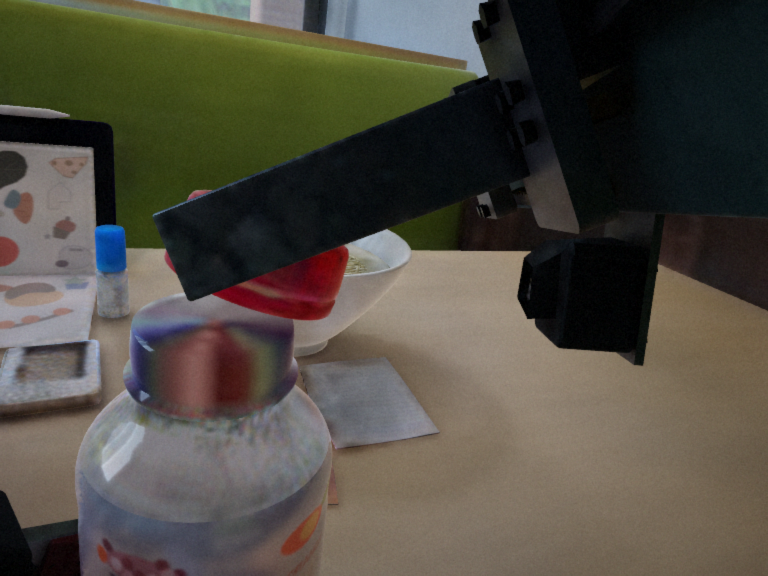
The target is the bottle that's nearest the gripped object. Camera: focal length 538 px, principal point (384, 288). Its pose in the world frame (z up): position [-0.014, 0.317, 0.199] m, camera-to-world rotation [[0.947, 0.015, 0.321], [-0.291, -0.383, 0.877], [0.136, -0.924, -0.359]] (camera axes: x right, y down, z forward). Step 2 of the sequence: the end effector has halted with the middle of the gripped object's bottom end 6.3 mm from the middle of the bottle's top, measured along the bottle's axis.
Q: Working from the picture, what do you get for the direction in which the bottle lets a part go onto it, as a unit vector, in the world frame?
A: [0.00, 0.00, -1.00]
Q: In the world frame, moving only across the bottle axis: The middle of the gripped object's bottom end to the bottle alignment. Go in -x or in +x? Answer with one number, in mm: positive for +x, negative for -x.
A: -8.0
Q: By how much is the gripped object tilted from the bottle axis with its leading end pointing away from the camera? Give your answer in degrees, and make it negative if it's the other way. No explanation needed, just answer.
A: -7
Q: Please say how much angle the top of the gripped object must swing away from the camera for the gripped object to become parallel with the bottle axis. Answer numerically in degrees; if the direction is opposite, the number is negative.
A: -7
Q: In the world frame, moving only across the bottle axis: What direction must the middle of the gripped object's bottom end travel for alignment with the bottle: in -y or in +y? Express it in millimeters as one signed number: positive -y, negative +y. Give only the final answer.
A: +6.9
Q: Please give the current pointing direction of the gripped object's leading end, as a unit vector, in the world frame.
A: [-0.30, -0.10, -0.95]
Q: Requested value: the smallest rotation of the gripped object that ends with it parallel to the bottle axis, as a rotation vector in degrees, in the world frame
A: [6, -17, 0]
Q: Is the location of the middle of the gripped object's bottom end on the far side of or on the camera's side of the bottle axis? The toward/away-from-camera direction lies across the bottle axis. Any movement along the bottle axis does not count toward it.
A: Far side
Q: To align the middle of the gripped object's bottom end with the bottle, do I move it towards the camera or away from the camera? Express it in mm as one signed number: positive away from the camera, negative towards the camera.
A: -7.4
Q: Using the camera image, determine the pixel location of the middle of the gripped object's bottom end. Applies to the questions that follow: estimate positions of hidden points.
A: (250, 284)
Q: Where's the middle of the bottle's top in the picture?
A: (216, 320)
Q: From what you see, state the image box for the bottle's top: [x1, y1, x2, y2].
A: [130, 290, 294, 357]
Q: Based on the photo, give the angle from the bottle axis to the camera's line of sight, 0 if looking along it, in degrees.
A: 64
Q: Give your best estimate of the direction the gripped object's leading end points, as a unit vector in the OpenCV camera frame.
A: [-0.38, 0.91, 0.16]
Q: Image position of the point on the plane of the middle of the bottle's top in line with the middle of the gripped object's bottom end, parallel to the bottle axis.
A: (249, 307)
